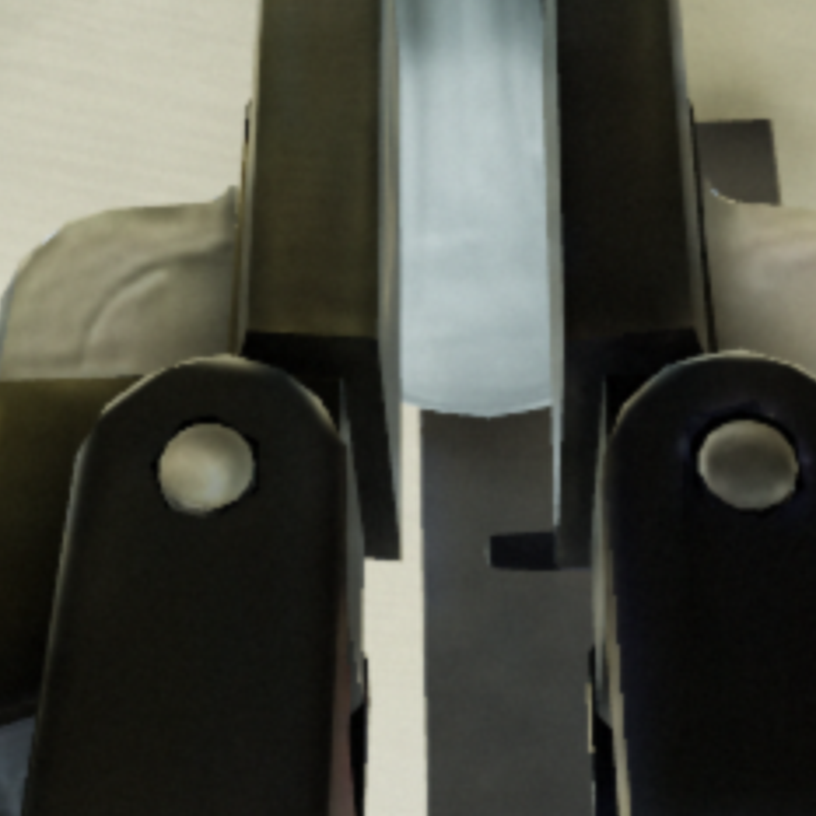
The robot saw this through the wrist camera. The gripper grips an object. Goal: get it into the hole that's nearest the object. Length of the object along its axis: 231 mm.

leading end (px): (486, 403)
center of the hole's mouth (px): (600, 550)
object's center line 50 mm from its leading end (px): (478, 176)
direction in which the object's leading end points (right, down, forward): [0.08, 0.50, 0.86]
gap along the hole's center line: 10.7 mm
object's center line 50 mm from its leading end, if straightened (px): (470, 142)
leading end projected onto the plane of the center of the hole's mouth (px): (489, 446)
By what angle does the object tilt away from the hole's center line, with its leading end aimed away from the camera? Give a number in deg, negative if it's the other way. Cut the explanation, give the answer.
3.1
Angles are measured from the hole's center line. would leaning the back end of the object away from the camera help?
yes
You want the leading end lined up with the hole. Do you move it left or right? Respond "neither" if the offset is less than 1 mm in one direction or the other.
right
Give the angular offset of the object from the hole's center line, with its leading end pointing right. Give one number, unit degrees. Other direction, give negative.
-0.7
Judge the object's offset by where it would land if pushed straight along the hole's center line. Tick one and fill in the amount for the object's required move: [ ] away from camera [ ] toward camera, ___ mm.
Toward camera, 9.8 mm
